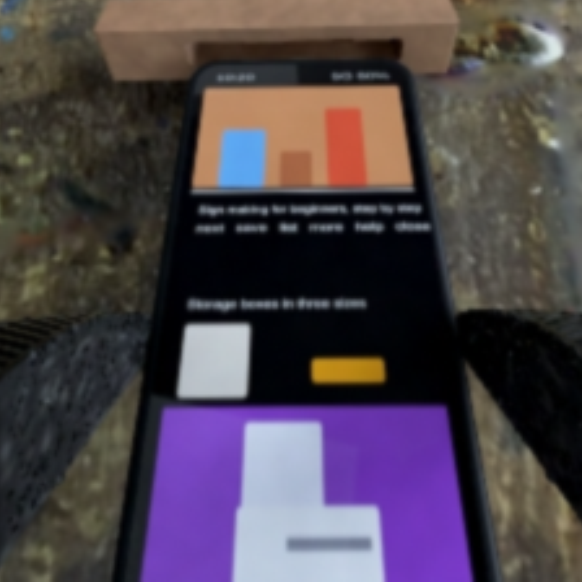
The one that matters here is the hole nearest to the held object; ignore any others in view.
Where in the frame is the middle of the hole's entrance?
(294, 52)

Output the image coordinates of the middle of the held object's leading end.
(301, 64)

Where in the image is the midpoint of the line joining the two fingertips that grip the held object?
(303, 285)

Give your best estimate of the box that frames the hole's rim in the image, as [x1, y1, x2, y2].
[183, 37, 404, 66]

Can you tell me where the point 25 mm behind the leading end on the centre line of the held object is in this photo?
(301, 122)

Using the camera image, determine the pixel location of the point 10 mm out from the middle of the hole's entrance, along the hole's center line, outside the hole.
(294, 69)

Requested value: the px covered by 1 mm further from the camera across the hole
2.0

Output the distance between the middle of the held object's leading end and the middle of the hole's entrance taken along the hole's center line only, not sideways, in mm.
7.2

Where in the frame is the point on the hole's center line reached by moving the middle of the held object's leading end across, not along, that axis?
(294, 64)

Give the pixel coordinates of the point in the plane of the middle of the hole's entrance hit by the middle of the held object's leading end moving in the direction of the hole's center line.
(301, 52)

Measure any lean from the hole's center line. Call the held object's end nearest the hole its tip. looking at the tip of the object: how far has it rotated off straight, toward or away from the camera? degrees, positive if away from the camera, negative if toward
-12.6°

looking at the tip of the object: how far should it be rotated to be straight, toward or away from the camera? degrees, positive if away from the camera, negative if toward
+12.6°

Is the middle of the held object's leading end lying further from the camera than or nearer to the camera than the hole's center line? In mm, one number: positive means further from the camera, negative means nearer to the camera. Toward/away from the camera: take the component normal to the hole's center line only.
0.3

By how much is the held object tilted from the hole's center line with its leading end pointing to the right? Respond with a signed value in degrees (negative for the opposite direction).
0.3

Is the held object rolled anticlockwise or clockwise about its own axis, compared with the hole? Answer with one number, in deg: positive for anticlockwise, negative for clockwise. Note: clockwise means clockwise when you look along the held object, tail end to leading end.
-0.4
